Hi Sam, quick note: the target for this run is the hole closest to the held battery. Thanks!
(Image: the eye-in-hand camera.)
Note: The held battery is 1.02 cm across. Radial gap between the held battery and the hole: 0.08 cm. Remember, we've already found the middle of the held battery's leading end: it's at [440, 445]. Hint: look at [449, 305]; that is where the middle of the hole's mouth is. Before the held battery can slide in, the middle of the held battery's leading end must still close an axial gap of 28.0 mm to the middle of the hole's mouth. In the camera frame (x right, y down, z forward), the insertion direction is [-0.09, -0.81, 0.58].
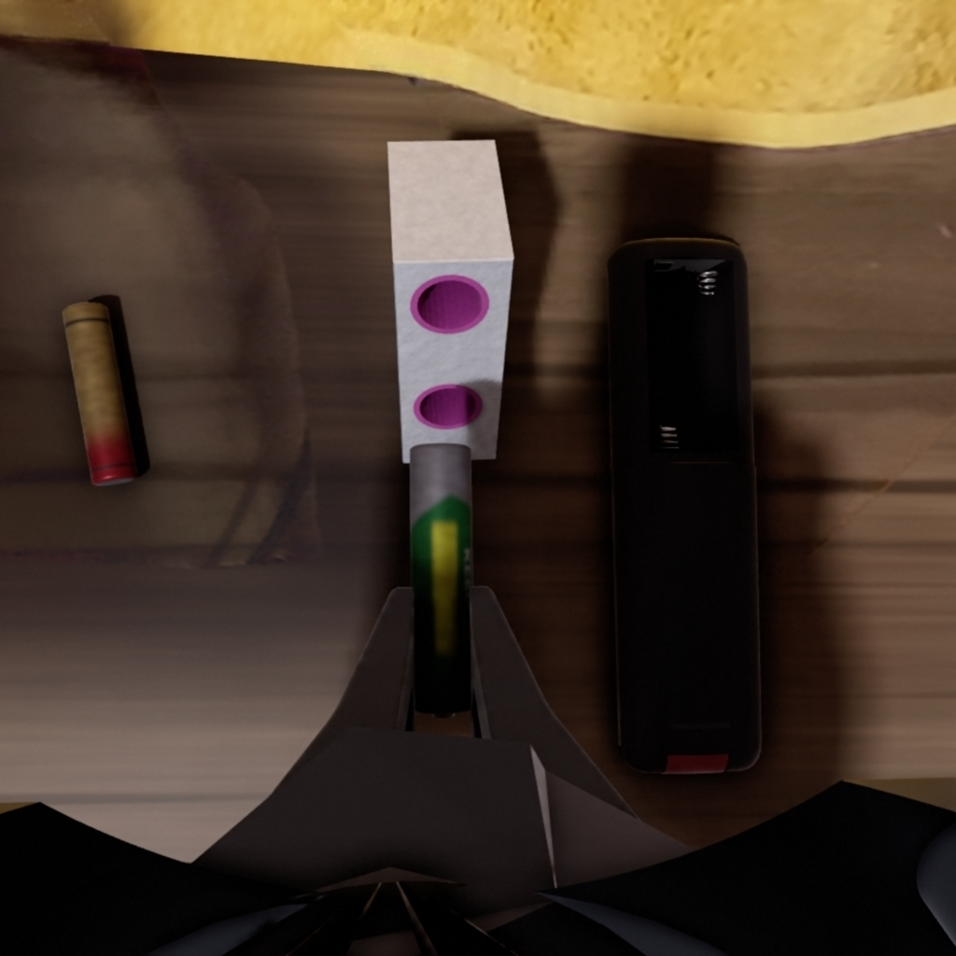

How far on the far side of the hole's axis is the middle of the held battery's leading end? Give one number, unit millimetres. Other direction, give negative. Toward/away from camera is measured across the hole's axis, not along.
5.0
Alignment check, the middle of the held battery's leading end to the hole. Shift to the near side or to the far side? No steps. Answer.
near side
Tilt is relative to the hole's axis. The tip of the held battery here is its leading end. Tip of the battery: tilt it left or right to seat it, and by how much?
Left by 4°
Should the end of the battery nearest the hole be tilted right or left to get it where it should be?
left
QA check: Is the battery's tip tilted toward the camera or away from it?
The tip is tilted 31° toward the camera.
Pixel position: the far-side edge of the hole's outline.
[451, 329]
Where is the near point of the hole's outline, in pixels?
[448, 280]
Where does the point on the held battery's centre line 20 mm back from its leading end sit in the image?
[441, 565]
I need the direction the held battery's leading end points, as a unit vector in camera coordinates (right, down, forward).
[-0.02, -1.00, 0.09]
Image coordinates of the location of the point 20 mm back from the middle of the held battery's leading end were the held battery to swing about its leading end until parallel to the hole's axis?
[448, 547]
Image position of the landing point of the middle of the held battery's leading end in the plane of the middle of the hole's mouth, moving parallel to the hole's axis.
[431, 327]
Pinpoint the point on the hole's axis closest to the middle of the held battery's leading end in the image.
[461, 425]
